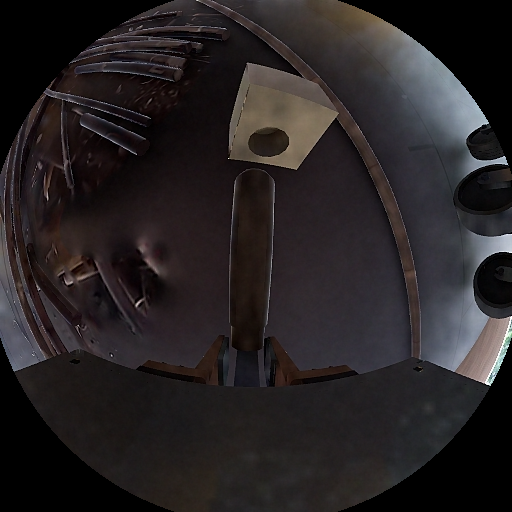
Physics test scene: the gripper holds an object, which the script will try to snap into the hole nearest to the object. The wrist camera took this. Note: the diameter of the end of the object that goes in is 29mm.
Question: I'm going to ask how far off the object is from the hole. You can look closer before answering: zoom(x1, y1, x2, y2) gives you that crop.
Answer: zoom(140, 60, 370, 290)
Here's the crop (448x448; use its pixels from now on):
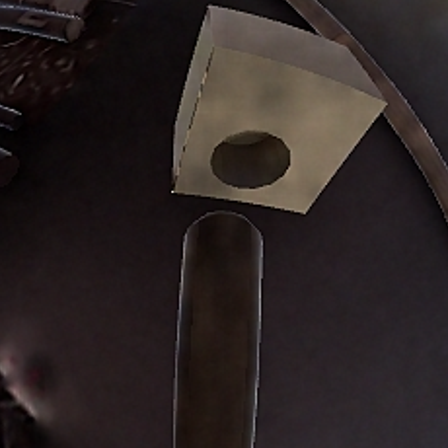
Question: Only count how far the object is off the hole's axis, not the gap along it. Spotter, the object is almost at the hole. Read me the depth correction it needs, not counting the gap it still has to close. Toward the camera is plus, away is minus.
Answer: +9.2 mm
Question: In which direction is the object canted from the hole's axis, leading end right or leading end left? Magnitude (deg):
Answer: right, 7 deg
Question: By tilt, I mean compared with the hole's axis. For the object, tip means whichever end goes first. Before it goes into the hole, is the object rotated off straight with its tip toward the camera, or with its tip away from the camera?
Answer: It's rotated with its tip toward the camera.
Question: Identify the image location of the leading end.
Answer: (224, 225)
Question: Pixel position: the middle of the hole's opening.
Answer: (250, 161)
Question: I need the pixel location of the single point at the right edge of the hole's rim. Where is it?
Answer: (291, 159)
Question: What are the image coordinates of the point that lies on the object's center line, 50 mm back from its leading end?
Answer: (217, 353)
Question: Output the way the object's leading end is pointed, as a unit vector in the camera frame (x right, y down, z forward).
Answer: [0.04, -0.99, 0.12]
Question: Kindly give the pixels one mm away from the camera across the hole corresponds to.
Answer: 1.8
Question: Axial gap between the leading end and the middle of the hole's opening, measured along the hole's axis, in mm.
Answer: 25.1 mm
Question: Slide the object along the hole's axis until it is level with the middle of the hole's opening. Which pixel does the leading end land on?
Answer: (220, 180)
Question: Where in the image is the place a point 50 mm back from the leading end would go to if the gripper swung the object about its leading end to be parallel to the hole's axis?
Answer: (233, 347)
